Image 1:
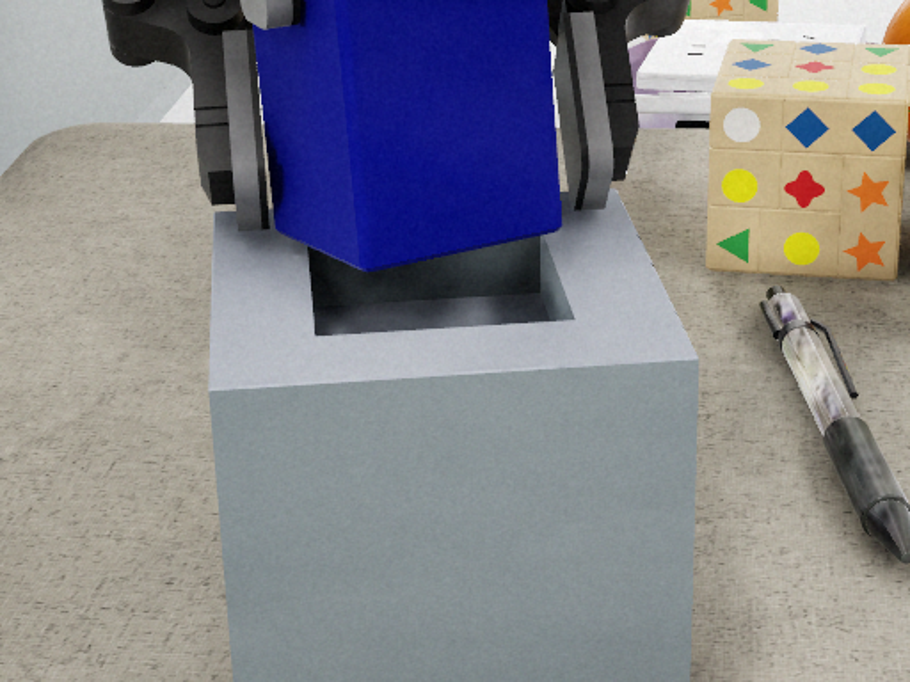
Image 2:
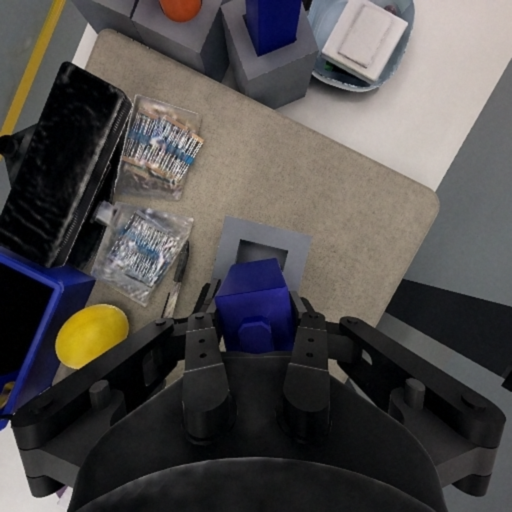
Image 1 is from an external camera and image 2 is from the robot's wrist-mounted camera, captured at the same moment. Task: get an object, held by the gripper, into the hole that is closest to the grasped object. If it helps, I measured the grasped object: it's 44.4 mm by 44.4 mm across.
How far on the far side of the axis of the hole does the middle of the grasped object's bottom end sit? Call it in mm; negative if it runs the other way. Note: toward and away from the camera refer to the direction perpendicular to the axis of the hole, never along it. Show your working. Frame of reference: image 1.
Leading end at [415, 231], hole at [434, 278]
Gap along the axis ≈ 5.1 mm
Pushed straight in, it lands at [416, 254]
Its miss has a component of 24.5 px to the far side
Scale that way ≈ 1.92 px/mm
Offset = 24.5 / 1.92 = 12.8 mm
Final answer: +12.8
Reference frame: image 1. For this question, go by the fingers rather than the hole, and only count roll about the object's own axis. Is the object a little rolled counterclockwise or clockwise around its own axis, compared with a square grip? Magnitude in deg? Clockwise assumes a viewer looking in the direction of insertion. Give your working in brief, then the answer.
Across its leading end, its midline runs from [316, 252] to [510, 211]
Square in the fingers, that would run from [310, 248] to [517, 214]
So it's rolled about 9° counterclockwise
Final answer: Counterclockwise, 9°
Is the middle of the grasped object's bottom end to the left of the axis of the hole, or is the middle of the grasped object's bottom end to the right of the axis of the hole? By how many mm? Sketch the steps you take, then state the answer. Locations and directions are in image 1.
Leading end at [415, 231], hole at [434, 278]
Gap along the axis ≈ 5.1 mm
Pushed straight in, it lands at [416, 254]
Its miss has a component of 16.6 px left
Scale that way ≈ 4.96 px/mm
Offset = 16.6 / 4.96 = 3.3 mm
Final answer: Left, 3.3 mm
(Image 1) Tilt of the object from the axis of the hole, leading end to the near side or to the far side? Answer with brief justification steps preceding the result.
Leading end at [415, 231]
30 mm back along its center line: [402, 85]
If it were straight, that would be at [410, 90]
The difference has a component of 6.2 px to the far side
At about 1.55 px/mm, that's 6.2 / 1.55 = 4.0 mm
Its tail end leans asin(4.0 / 30) = 8° that way, so its leading end points to the near side
Final answer: Near side
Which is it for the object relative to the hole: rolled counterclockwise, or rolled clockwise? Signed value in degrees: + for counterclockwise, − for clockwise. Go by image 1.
+23
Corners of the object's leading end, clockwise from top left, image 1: [272, 232], [460, 194], [565, 231], [364, 274]
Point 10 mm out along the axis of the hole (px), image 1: [432, 231]
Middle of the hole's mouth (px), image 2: [258, 268]
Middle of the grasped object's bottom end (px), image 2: [257, 282]
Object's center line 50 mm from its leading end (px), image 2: [257, 305]
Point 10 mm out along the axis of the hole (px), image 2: [258, 270]
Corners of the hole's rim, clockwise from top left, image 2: [240, 238], [288, 250], [276, 298], [228, 286]
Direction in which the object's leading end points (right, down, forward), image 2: [0.02, -0.21, 0.98]
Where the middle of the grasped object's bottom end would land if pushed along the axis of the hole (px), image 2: [257, 281]
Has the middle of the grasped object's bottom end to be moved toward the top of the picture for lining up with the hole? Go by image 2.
Yes
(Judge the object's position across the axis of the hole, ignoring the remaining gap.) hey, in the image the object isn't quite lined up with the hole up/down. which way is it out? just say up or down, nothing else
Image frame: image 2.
down
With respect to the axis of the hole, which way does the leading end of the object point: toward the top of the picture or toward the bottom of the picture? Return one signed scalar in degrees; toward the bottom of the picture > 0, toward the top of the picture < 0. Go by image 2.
-8
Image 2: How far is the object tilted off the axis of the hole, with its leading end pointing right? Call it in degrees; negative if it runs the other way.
0
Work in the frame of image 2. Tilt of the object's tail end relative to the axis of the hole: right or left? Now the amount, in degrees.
0°
